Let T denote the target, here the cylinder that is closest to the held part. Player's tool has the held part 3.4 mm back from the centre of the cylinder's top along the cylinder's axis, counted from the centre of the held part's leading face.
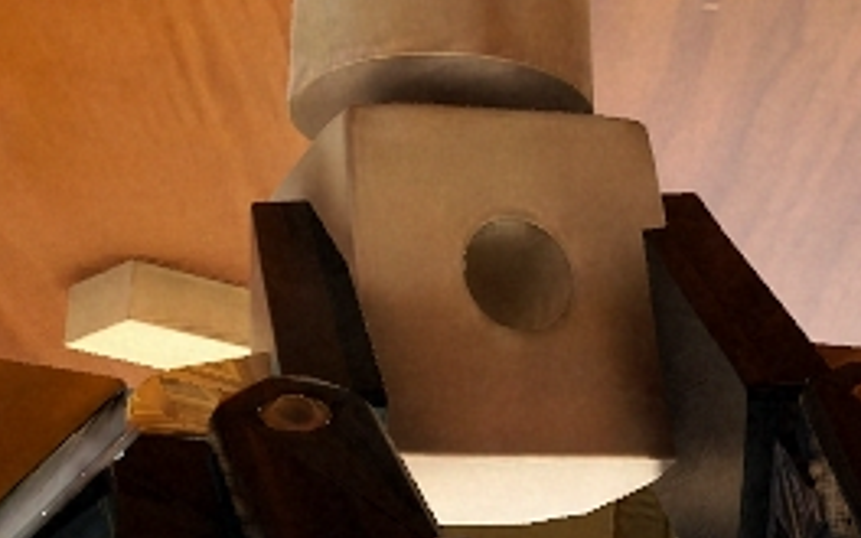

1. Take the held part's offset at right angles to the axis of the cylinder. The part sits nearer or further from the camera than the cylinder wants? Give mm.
Further, 3.0 mm.
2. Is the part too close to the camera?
No.
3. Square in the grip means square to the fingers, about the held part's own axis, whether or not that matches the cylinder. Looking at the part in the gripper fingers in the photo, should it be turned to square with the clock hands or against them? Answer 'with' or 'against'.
against
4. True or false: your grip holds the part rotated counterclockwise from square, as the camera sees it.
False
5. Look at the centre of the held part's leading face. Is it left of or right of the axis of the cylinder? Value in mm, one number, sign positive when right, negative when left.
0.3
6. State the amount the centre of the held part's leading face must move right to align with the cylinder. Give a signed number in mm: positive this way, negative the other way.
-0.3
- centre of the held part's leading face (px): (442, 164)
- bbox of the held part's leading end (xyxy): [255, 95, 650, 221]
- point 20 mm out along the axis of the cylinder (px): (440, 327)
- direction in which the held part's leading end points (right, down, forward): [-0.03, -0.88, 0.48]
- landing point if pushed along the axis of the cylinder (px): (442, 130)
